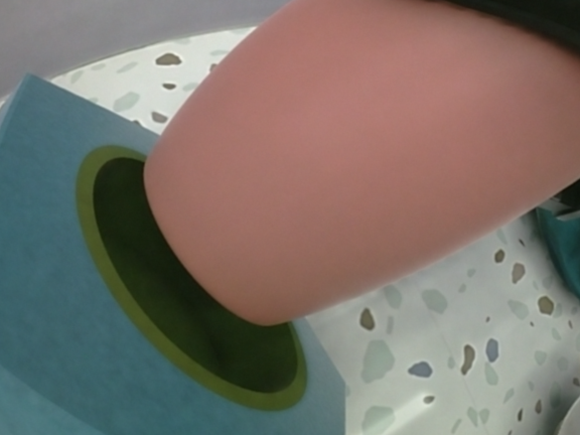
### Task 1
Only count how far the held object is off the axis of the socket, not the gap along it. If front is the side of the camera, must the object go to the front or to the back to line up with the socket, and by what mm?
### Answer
To the front, 8 mm.
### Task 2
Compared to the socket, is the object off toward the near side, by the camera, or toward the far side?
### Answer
Toward the far side, 8 mm.
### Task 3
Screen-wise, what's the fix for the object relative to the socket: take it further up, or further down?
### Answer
Take it further down on the screen.
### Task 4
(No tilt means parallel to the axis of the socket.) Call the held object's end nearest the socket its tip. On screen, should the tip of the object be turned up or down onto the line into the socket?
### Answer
down
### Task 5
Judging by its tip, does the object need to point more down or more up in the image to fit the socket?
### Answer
down
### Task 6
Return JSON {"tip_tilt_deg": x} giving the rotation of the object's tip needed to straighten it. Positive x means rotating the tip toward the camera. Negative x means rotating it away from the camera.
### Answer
{"tip_tilt_deg": 2.1}
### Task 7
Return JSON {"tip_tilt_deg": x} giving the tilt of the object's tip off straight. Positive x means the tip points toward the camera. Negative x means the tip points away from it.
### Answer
{"tip_tilt_deg": -2.1}
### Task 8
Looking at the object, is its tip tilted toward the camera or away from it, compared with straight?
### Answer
away
